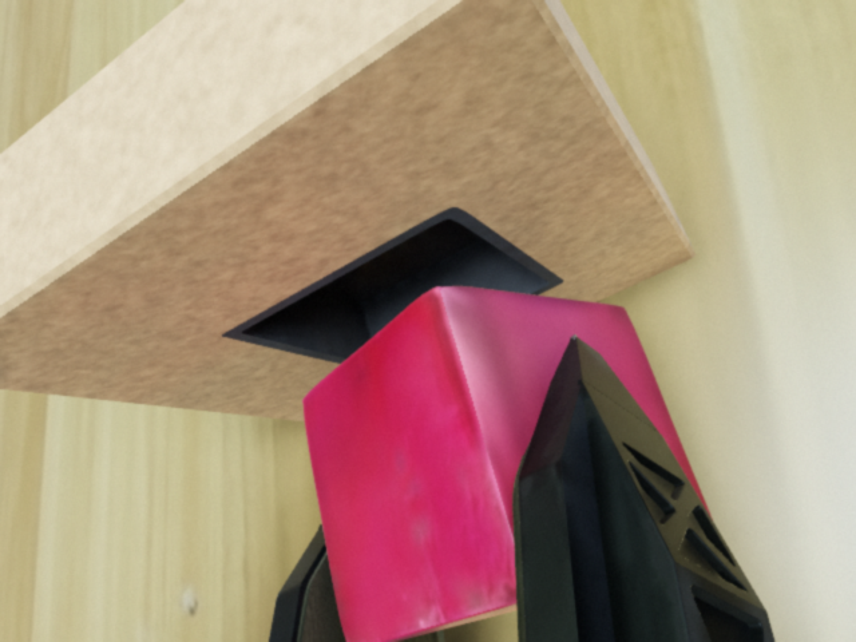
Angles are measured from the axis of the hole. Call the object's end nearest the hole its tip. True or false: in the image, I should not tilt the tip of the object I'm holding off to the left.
False

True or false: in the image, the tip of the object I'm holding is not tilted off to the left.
True

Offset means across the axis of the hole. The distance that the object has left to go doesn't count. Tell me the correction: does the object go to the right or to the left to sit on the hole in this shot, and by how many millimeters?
To the left, 6.3 millimeters

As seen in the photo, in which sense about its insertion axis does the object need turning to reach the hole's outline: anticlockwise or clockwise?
clockwise

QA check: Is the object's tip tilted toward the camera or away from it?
The tip is tilted 3° away from the camera.

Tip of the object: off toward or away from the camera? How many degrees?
Away, 3°

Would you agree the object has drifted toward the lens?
Yes

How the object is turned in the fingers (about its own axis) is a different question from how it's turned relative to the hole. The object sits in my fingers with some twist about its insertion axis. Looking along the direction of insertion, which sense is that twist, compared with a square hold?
Counterclockwise
